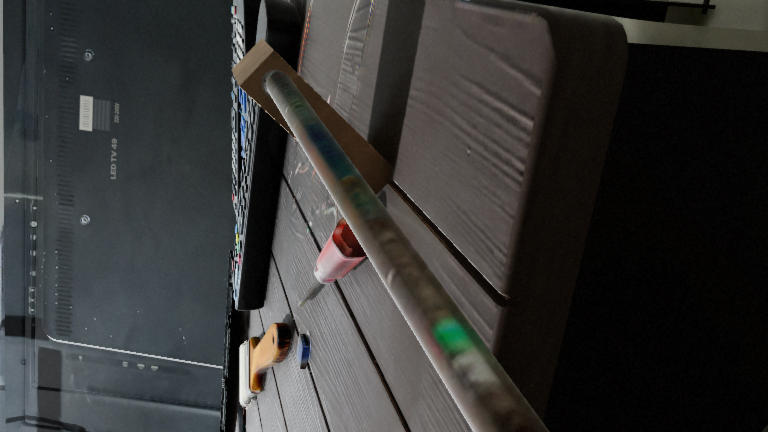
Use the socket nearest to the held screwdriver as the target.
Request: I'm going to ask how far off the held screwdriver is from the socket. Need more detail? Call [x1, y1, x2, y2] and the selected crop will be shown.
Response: [210, 0, 340, 130]
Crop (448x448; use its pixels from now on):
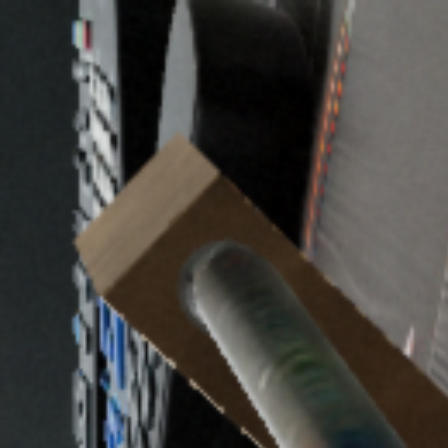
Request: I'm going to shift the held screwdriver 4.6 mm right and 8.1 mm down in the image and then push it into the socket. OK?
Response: No. Swing the held screwdriver's rear end 3° left and 7° up in the image, pivoting on its leading end. Then make that move, and push it straight in.
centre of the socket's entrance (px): x=225, y=289
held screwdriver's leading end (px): x=212, y=253
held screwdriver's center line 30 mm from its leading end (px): x=301, y=388
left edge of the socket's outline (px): x=184, y=290
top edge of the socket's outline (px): x=223, y=247
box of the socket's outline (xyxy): [184, 247, 267, 330]
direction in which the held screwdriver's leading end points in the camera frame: [-0.30, -0.42, 0.86]
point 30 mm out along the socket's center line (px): x=275, y=356
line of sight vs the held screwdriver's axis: 17°
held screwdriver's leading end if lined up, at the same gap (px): x=285, y=369
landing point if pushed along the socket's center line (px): x=163, y=189
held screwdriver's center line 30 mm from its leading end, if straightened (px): x=272, y=331
